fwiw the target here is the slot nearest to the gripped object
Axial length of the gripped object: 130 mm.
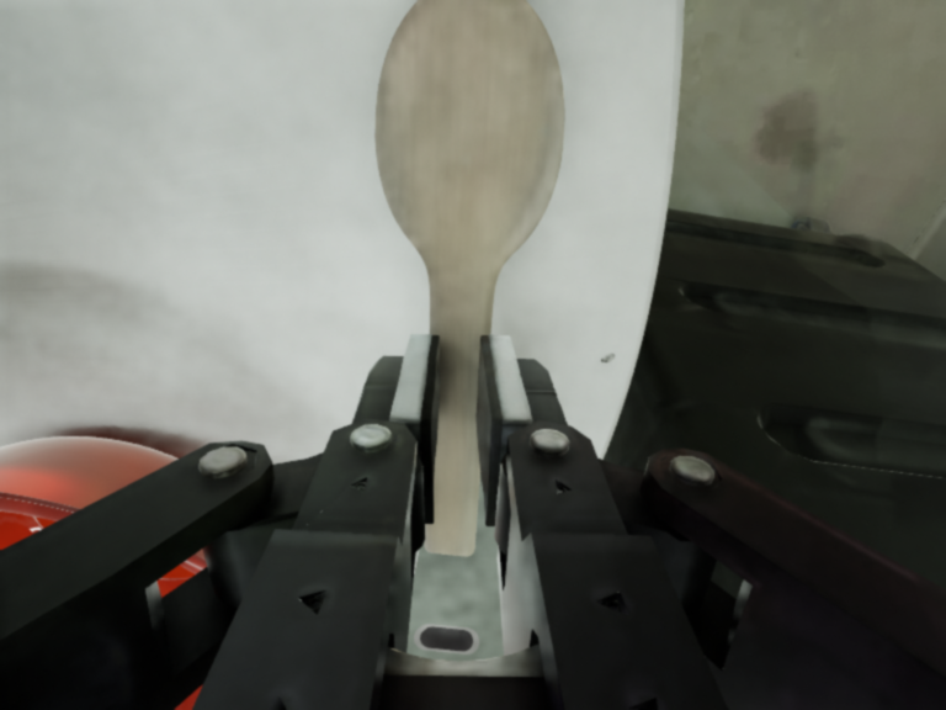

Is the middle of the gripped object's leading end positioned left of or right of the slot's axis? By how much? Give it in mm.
0 mm

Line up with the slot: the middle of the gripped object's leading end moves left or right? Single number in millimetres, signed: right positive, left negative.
0

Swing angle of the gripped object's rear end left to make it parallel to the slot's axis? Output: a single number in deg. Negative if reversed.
+1

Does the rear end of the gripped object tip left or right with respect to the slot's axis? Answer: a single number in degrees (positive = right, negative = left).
+1

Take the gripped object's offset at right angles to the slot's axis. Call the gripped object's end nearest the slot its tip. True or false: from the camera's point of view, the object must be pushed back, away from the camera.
False

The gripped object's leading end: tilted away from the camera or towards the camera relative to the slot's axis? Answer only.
Towards
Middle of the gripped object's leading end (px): [449, 550]
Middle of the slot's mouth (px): [446, 638]
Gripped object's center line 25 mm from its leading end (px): [452, 483]
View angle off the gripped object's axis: 40 degrees
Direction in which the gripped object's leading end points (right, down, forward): [-0.05, 0.87, 0.50]

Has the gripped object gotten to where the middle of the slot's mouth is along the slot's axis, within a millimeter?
No
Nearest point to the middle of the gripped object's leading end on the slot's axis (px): [447, 596]
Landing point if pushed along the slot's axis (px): [448, 593]
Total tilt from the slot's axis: 5 degrees
